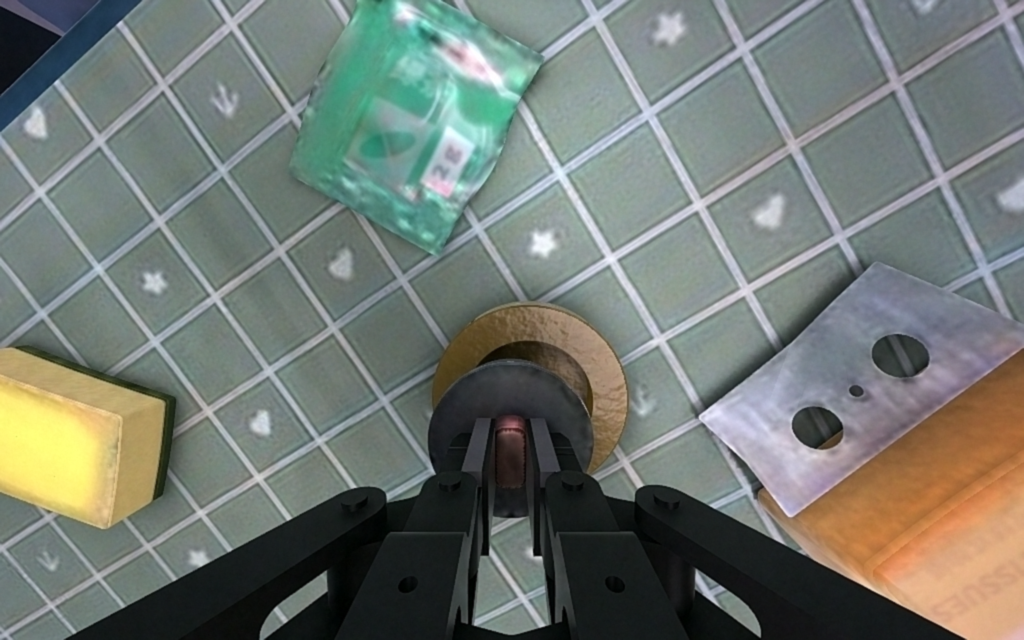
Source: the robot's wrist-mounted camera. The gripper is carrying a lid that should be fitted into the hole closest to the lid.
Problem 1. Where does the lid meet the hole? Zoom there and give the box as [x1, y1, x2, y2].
[400, 240, 660, 500]
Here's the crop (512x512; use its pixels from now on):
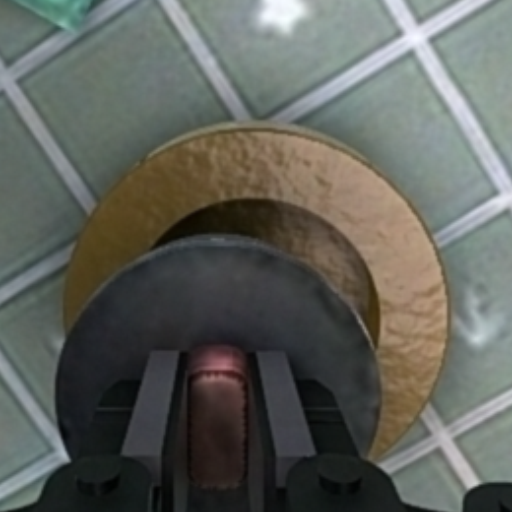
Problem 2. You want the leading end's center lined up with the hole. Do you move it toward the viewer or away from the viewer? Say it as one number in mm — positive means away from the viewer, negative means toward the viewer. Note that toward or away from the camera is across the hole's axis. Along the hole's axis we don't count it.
0.6
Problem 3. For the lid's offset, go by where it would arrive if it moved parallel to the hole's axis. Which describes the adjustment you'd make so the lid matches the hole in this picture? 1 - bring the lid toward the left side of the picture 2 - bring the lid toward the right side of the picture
2
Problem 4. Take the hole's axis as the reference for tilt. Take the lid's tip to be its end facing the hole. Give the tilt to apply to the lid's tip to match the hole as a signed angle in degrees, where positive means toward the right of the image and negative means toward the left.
+4°
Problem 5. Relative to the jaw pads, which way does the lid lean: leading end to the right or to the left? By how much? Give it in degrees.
0°
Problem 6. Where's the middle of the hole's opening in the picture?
(253, 321)
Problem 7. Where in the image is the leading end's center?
(218, 359)
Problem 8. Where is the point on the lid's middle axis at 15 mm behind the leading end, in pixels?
(218, 396)
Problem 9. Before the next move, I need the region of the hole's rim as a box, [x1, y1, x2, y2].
[129, 198, 380, 437]
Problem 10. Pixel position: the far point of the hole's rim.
(242, 436)
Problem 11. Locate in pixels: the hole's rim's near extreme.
(264, 198)
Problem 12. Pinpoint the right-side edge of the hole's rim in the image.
(379, 334)
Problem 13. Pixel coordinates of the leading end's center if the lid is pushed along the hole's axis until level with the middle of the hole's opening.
(224, 316)
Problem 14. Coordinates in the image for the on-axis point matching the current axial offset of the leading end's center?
(251, 365)
